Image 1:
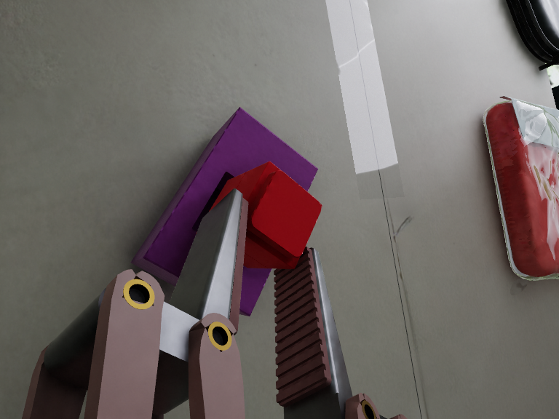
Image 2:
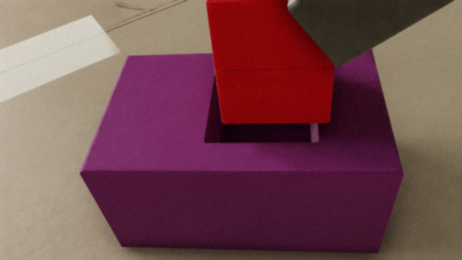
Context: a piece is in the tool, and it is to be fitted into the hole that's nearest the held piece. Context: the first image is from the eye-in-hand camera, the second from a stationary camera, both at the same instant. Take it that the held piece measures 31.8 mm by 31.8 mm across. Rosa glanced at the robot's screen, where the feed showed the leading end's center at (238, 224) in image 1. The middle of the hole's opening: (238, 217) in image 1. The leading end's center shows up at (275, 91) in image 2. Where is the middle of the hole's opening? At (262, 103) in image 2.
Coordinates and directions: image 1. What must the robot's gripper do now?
Tilt the piece's back end 3.9° toward the top of the picture and 3.2° nearer to the camera, pivoting on its leading end. Shift the piece 3.0 mm toward the top of the picture and 3.5 mm further from the camera. Then push it straight in.

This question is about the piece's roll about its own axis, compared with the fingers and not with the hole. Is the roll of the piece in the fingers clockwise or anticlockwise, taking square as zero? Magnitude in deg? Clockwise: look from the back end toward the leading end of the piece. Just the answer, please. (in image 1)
Clockwise, 0.1°
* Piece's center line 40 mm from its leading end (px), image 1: (284, 214)
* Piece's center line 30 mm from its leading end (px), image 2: (273, 4)
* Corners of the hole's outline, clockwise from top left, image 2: (215, 71), (312, 68), (319, 142), (203, 142)
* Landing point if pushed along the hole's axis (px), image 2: (276, 102)
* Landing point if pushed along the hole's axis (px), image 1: (234, 225)
